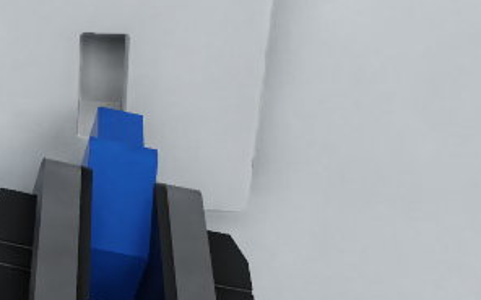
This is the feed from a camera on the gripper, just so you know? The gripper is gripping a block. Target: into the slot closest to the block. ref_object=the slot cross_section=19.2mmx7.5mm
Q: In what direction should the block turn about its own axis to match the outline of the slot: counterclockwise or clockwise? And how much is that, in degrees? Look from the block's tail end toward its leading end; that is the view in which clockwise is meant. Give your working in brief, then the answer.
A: Across its leading end, its midline runs from (83, 154) to (127, 163)
Matched to the slot, that would run from (83, 158) to (127, 159)
So it's rolled about 13° clockwise
=> Counterclockwise, 13°
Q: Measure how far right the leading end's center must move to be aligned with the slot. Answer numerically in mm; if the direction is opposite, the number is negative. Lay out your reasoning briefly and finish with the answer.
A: Leading end at (105, 158), slot at (103, 86)
Gap along the axis ≈ 11.9 mm
Pushed straight in, it lands at (104, 113)
Its miss has a component of 0.6 px right
Scale that way ≈ 6.39 px/mm
Offset = 0.6 / 6.39 = 0.1 mm
=> -0.1
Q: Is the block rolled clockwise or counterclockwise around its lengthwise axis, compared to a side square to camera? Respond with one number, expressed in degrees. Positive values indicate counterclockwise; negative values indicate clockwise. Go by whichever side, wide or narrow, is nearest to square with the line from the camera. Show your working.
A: Across its leading end, its midline runs from (83, 154) to (127, 163)
Square to the camera, that would run from (83, 158) to (127, 158)
So it's rolled about 14° clockwise
=> -14
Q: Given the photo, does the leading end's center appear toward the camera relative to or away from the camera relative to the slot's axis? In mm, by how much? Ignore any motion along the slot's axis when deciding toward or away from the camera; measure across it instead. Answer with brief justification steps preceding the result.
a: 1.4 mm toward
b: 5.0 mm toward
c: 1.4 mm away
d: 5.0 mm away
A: Leading end at (105, 158), slot at (103, 86)
Gap along the axis ≈ 11.9 mm
Pushed straight in, it lands at (104, 113)
Its miss has a component of 26.1 px away from the camera
Scale that way ≈ 5.23 px/mm
Offset = 26.1 / 5.23 = 5.0 mm
=> d
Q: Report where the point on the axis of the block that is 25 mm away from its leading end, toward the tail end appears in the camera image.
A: (106, 274)
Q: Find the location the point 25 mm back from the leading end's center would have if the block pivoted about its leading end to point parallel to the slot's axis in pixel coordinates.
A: (108, 272)
